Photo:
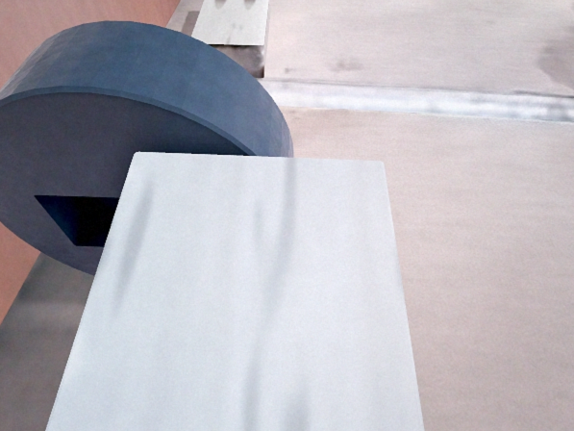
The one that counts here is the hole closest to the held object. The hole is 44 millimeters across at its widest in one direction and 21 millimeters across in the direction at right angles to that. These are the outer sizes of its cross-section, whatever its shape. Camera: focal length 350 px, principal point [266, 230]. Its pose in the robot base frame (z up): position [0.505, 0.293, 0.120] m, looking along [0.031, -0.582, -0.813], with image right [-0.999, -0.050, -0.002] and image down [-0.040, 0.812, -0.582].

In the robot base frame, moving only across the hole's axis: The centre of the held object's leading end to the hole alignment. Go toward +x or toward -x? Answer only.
+x
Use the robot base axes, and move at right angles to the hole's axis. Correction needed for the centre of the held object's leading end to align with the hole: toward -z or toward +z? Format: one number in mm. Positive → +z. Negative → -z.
-18.5
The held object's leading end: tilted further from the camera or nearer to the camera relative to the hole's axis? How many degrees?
nearer, 5 degrees
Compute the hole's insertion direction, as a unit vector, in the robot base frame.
[0.00, -1.00, 0.00]
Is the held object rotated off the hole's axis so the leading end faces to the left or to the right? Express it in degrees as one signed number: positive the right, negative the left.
-1
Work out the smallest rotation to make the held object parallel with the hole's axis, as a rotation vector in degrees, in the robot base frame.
[5, 0, 0]
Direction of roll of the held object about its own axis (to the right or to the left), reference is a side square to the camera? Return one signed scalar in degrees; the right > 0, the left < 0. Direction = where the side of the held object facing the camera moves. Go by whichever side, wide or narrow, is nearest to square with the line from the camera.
-4
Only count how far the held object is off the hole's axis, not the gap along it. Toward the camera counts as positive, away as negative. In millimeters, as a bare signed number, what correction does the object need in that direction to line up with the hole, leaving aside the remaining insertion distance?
-26.3
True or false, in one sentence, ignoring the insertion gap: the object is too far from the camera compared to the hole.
False, it is not too far from the camera.
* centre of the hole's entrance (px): [142, 226]
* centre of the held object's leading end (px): [259, 190]
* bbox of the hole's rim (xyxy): [32, 194, 234, 252]
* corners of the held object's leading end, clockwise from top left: [133, 150], [384, 159], [358, 221], [163, 213]
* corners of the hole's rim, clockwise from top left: [32, 194], [227, 201], [234, 252], [74, 245]
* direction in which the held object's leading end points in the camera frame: [0.05, -0.86, 0.50]
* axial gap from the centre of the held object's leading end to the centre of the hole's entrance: 3.5 mm
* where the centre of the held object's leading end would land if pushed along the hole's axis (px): [260, 177]
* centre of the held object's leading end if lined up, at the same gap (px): [139, 237]
